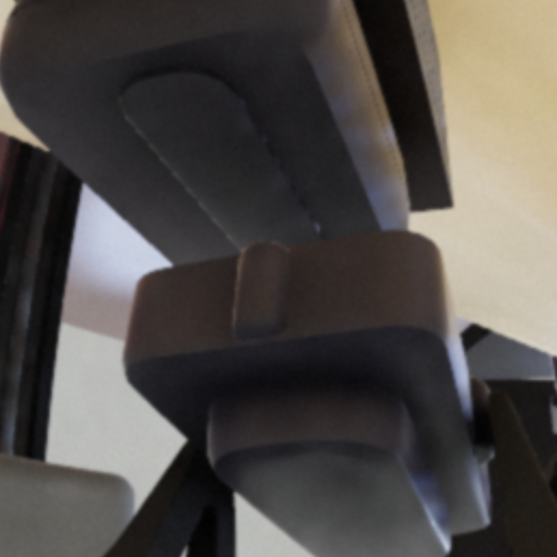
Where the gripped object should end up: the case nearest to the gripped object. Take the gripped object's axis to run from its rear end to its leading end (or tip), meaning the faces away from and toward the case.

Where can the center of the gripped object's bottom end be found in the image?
x=350, y=404

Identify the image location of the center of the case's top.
x=250, y=209

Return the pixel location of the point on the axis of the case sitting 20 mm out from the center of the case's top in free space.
x=245, y=291

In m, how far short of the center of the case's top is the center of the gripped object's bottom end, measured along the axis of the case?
0.0455 m

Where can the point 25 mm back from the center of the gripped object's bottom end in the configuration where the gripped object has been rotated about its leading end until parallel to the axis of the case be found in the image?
x=351, y=527

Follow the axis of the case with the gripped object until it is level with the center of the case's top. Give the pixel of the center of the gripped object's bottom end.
x=348, y=204

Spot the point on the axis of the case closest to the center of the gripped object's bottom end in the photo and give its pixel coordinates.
x=240, y=406

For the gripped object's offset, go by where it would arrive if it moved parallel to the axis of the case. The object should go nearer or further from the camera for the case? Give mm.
Further, 3.7 mm.

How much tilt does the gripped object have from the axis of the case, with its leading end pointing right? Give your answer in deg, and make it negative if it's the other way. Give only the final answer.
0.8

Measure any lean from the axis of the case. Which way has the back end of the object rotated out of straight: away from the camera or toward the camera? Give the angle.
Toward the camera, 13.8°

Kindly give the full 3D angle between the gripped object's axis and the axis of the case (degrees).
13.8°
